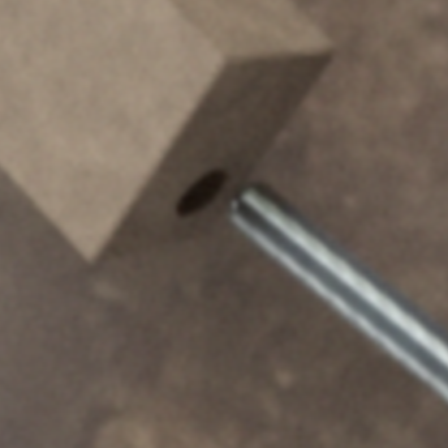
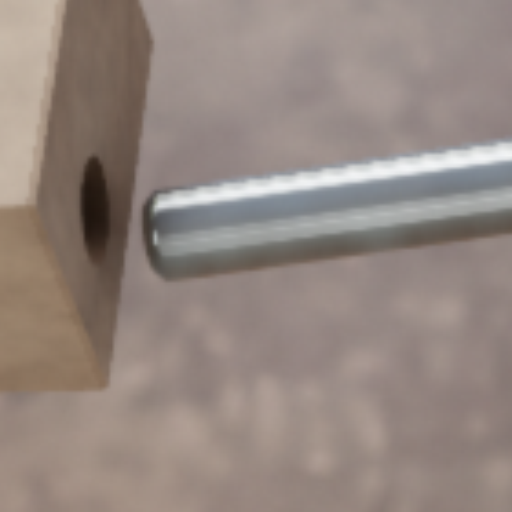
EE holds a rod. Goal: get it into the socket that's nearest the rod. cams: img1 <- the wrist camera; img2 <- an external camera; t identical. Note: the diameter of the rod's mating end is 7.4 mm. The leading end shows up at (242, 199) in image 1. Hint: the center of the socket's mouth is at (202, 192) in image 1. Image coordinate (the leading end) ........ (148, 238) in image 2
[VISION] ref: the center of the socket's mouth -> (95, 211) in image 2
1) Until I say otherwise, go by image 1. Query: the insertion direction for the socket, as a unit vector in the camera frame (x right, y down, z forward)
[-0.68, -0.71, 0.18]
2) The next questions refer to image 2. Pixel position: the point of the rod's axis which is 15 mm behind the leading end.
(337, 211)
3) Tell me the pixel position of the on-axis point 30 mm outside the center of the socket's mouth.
(480, 197)
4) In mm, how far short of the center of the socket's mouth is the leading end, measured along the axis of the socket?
3.1 mm
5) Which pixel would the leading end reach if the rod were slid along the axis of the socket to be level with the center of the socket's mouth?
(110, 239)
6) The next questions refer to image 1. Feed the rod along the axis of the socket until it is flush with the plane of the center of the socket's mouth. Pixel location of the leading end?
(227, 183)
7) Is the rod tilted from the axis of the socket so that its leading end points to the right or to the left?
left
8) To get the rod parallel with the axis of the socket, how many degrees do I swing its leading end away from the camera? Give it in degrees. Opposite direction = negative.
-4
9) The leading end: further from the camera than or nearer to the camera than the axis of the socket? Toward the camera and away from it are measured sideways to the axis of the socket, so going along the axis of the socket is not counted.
further
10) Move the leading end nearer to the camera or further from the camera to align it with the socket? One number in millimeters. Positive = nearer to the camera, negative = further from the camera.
3.9
